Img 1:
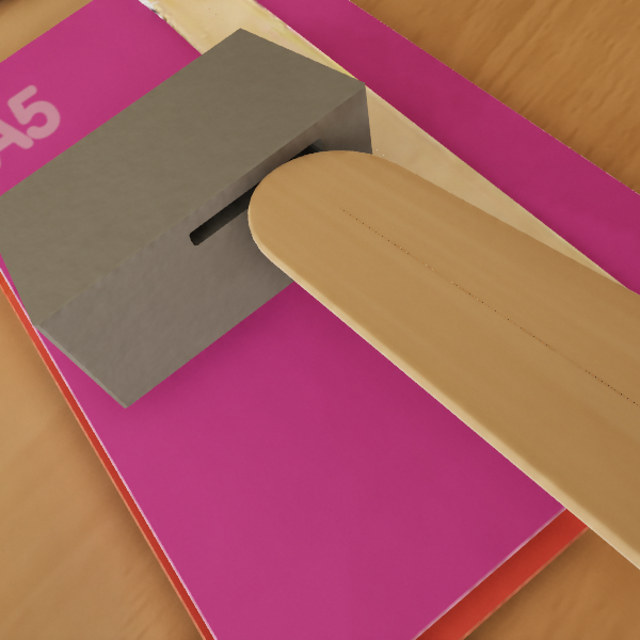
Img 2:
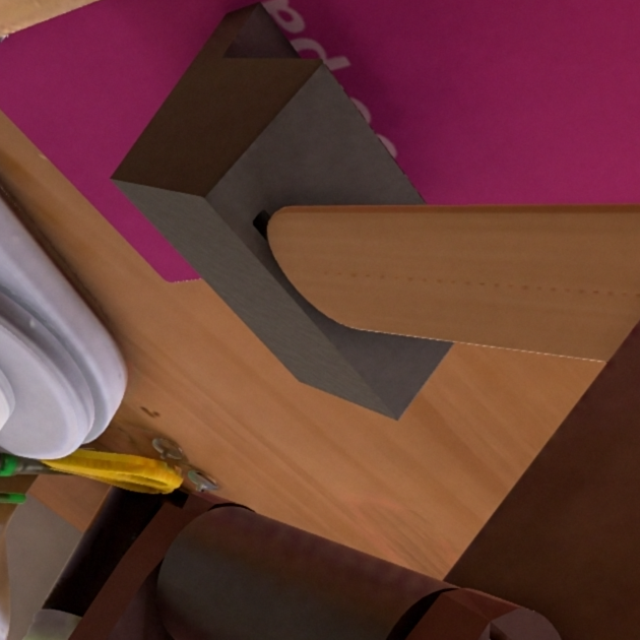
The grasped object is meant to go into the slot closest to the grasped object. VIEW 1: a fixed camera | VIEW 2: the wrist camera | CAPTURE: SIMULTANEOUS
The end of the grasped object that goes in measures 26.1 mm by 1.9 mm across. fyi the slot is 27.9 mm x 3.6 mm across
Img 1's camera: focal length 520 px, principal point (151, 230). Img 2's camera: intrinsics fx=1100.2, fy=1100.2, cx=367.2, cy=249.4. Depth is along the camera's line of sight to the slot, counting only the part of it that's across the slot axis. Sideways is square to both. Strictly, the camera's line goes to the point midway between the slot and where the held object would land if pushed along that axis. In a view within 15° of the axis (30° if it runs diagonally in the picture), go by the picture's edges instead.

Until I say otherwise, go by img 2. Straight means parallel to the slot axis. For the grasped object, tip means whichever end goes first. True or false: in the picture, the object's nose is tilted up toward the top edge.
False

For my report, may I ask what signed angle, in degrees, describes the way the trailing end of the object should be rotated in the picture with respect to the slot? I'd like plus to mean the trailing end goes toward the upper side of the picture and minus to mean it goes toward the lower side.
-5.8°

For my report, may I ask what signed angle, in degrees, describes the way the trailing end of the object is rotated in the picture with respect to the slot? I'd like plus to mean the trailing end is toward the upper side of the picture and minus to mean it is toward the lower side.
+5.8°

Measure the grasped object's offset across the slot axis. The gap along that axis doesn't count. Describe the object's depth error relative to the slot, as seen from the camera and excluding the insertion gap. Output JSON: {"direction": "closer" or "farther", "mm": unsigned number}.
{"direction": "closer", "mm": 5}

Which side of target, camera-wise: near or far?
Near.

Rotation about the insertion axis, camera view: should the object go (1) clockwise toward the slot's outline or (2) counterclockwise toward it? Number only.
2
